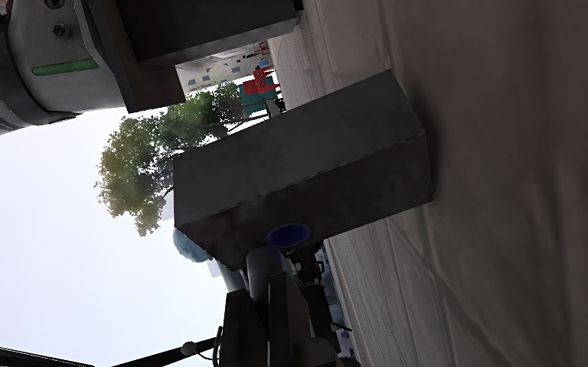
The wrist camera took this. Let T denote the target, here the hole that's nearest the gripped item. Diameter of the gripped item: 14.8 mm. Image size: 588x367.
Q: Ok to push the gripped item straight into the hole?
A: No. Move the gripped item 11.5 mm right and 3.0 mm closer to the camera. Then push it straight in.
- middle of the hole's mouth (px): (288, 236)
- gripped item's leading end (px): (263, 251)
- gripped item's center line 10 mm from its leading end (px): (266, 273)
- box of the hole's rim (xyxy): [269, 225, 307, 246]
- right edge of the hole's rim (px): (307, 232)
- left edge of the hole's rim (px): (269, 239)
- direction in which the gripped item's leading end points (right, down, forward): [-0.18, -0.78, 0.60]
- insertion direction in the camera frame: [-0.20, -0.78, 0.60]

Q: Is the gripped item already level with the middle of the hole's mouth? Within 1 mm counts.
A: no
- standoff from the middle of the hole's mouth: 3.3 mm
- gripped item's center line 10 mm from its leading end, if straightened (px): (267, 273)
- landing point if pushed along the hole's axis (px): (262, 244)
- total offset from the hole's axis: 11.9 mm
